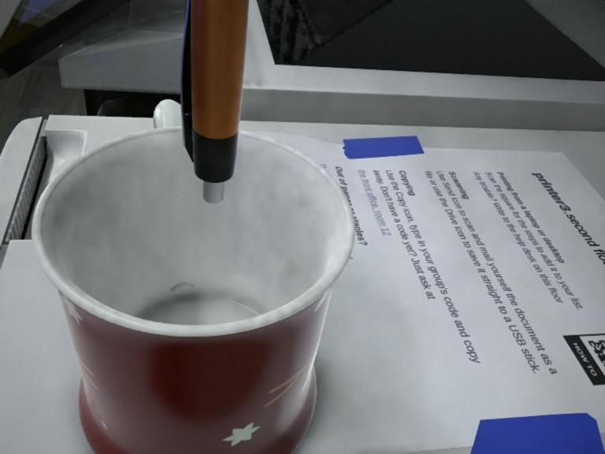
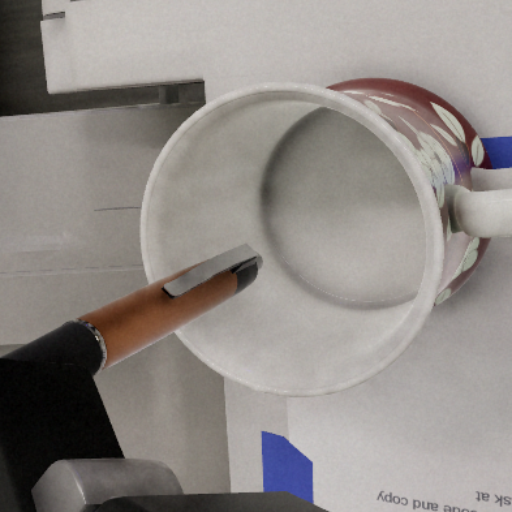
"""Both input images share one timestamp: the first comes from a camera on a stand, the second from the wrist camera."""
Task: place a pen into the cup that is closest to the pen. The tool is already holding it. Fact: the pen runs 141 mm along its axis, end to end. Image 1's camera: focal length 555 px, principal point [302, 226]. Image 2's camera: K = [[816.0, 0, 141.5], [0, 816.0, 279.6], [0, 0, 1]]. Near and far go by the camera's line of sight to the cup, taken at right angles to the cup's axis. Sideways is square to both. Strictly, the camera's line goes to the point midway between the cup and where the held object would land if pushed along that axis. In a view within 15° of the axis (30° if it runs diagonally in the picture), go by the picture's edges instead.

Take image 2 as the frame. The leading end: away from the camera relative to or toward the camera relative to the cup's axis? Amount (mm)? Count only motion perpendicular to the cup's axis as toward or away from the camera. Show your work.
Image 2: leading end at [254, 260], cup at [277, 243]
Image 1: leading end at [213, 197], cup at [199, 208]
Let g be the gap along the axis, d the offset away from image 2's camera, and s the offset downward in image 2
s ≈ 1.2 mm
In image 2 it looks 8.0 mm out along the axis: 0.42 g + 0.91 d - 0.01 s = 8.0
In image 1 it looks 3.1 mm out along the axis: 0.77 g - 0.56 d + 0.32 s = 3.1
Solving: g = 7.4 mm, d = 5.4 mm
Answer: away, 5.4 mm
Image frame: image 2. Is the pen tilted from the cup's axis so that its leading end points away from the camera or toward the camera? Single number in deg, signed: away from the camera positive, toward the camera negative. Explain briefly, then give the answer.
If it were straight, the pen would be seen about 27° from end-on
It's seen about 27° from end-on
Its back end leans 27 - 27 = 0°
Answer: 0
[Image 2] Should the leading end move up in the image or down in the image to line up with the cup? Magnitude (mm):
up, 1.2 mm
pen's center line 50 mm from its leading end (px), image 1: [219, 26]
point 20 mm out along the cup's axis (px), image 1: [200, 152]
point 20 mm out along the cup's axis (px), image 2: [249, 258]
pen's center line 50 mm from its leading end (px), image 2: [167, 305]
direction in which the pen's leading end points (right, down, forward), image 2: [0.52, -0.23, 0.82]
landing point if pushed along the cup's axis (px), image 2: [264, 255]
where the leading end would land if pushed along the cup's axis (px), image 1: [212, 217]
